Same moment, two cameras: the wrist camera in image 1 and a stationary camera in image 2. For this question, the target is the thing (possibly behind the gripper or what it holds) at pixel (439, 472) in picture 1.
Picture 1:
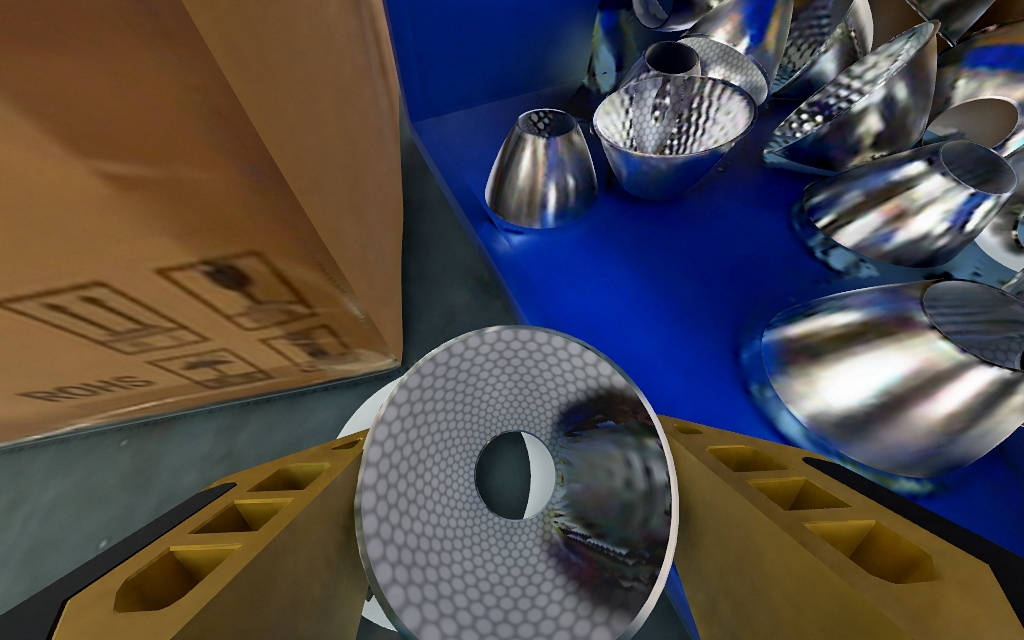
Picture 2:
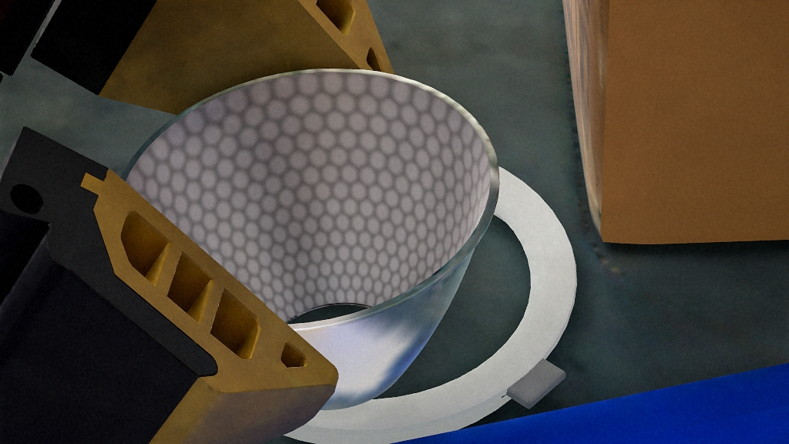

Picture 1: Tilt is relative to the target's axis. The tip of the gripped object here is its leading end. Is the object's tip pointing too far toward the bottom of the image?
No
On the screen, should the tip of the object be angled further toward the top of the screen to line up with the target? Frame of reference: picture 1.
No
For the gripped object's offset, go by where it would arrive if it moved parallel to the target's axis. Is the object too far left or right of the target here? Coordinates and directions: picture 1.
right
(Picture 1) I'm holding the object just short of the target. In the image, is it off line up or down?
down
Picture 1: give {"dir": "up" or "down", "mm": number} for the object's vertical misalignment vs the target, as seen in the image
{"dir": "down", "mm": 0.8}
